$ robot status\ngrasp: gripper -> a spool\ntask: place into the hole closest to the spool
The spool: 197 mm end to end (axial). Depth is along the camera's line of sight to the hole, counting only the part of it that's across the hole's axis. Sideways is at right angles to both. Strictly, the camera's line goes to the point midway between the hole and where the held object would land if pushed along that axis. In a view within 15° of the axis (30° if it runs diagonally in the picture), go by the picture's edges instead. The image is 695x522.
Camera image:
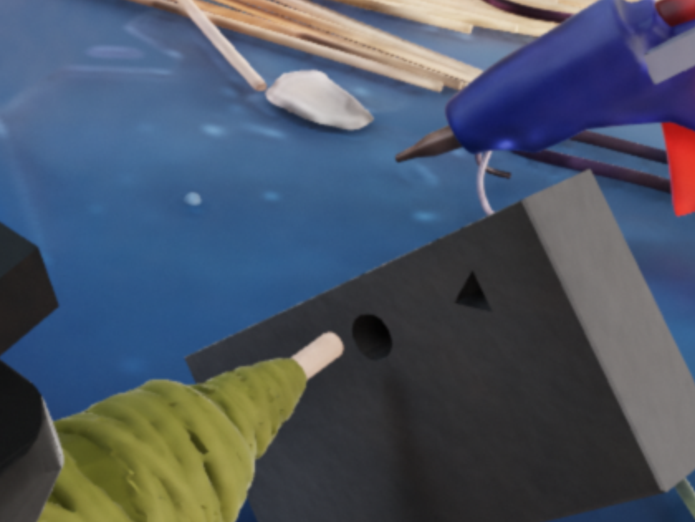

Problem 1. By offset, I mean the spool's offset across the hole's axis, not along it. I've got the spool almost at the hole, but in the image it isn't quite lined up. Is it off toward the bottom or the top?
top
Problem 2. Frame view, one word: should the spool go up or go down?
down
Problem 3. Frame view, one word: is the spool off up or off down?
up
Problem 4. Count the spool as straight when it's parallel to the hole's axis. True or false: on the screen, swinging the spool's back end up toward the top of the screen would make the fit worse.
False
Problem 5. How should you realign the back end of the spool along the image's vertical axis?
Tilt it up
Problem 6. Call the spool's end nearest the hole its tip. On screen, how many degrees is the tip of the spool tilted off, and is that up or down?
8°, up
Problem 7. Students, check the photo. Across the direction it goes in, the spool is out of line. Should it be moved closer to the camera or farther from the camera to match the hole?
Farther
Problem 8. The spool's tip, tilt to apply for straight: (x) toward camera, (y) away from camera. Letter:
y
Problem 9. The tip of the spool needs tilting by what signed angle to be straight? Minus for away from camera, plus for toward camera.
-8°
